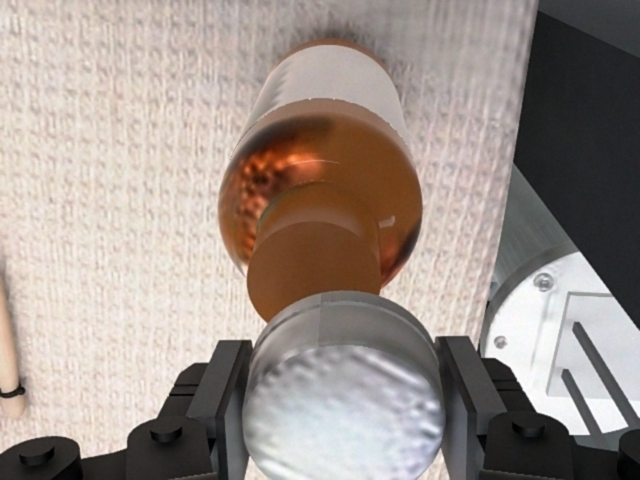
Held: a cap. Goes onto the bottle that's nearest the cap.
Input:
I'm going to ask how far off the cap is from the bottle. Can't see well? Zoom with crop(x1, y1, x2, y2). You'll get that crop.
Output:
crop(170, 130, 520, 480)
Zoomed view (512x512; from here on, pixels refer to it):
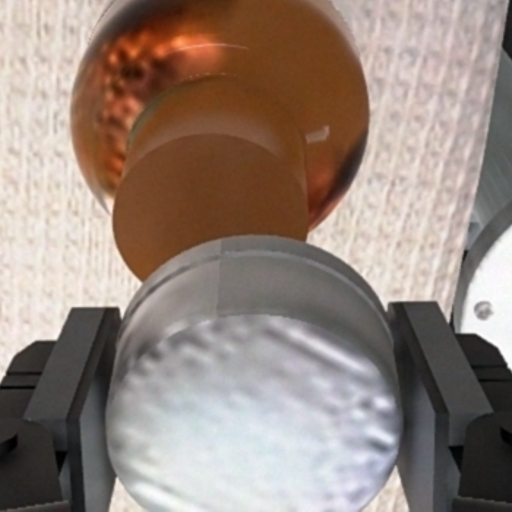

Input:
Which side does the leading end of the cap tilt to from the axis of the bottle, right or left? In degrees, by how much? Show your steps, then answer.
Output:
Leading end at [254, 355]
10 mm back along its center line: [256, 397]
If it were straight, that would be at [256, 397]
The difference has a component of 0.5 px left
At about 7.19 px/mm, that's 0.5 / 7.19 = 0.1 mm
Its tail end leans asin(0.1 / 10) = 1° that way, so its leading end points right
=> Right, 1°

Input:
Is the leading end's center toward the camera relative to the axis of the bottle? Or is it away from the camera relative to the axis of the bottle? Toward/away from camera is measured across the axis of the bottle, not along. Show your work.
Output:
Leading end at [254, 355], bottle at [210, 224]
Gap along the axis ≈ 30.7 mm
Pushed straight on, it lands at [250, 251]
Its miss has a component of 27.8 px away from the camera
Scale that way ≈ 5.05 px/mm
Offset = 27.8 / 5.05 = 5.5 mm
=> Away

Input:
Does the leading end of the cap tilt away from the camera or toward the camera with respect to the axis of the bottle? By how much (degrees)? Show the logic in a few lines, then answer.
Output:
If it were straight, the cap would be seen about 35° from end-on
It's seen about 35° from end-on
Its tail end leans 35 - 35 = 0°
=> 0°
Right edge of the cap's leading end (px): [393, 354]
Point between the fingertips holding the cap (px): [255, 380]
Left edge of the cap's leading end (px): [116, 355]
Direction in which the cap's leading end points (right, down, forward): [0.01, -0.41, 0.91]
